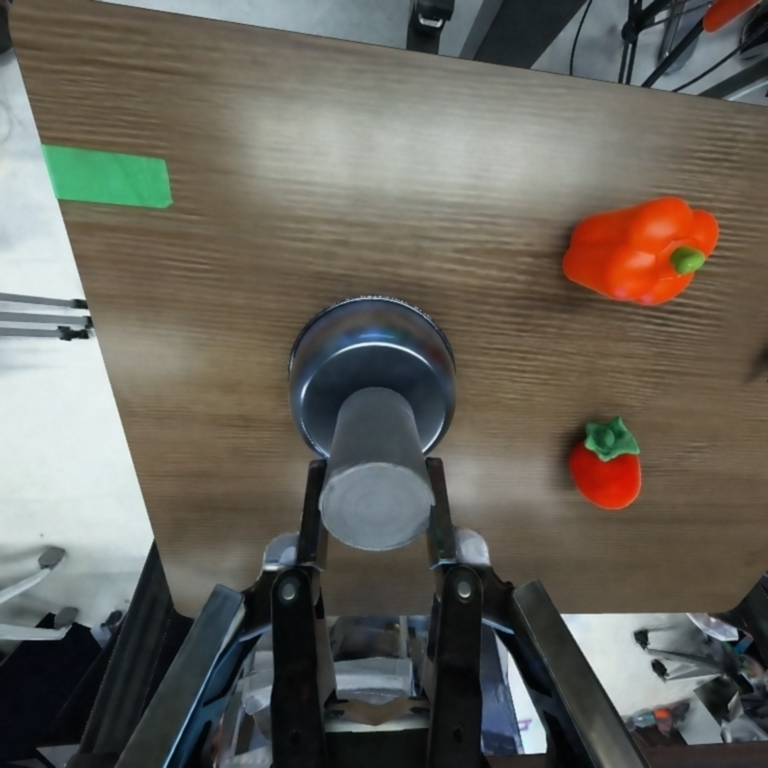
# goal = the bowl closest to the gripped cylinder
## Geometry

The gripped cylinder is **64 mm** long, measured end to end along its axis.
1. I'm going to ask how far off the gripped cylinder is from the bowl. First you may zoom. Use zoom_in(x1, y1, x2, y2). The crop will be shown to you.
zoom_in(260, 250, 550, 540)
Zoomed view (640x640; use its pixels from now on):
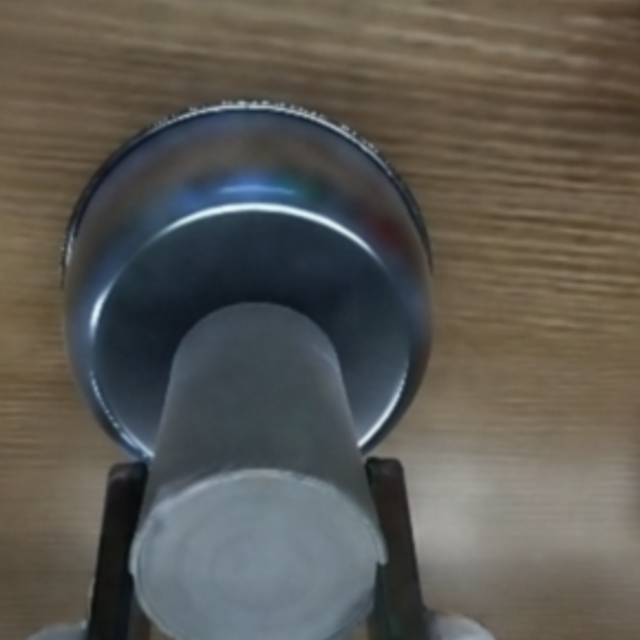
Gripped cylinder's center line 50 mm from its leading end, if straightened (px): (264, 514)
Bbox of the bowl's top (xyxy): [85, 201, 415, 494]
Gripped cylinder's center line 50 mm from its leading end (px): (258, 516)
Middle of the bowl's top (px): (253, 361)
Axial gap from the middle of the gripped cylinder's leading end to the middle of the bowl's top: 2.3 mm
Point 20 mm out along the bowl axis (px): (255, 404)
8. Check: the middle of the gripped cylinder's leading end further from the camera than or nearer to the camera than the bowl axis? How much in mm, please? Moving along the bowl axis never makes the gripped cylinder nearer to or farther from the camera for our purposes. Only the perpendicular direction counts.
Further, 3.5 mm
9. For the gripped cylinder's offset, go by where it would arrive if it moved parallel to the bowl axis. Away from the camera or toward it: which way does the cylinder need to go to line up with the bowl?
toward
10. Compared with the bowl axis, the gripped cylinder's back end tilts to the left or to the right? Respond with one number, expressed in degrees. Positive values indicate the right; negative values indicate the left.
-1.4
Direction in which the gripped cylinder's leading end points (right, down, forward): [-0.03, -0.39, 0.92]
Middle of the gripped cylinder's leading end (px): (255, 378)
